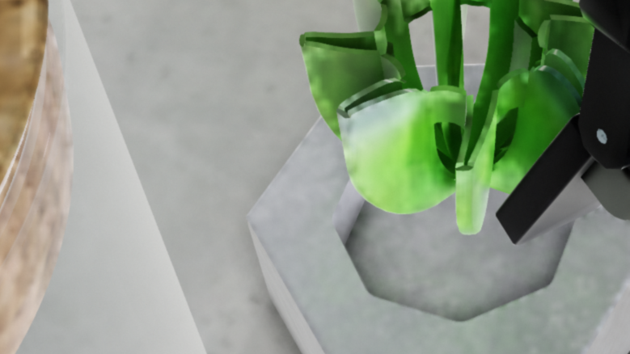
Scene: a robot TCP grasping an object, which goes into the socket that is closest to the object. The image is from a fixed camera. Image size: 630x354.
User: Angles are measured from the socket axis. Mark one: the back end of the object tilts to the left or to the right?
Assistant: right
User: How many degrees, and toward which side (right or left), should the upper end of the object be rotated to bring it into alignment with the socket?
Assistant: 1.9° to the left
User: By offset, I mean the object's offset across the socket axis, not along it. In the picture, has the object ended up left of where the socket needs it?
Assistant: No
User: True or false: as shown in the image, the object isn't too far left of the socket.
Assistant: True
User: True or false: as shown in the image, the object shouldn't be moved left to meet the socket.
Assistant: False
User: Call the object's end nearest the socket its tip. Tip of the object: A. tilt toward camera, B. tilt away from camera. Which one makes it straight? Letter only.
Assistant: B
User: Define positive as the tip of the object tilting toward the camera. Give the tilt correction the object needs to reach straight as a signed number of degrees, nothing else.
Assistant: -1.6
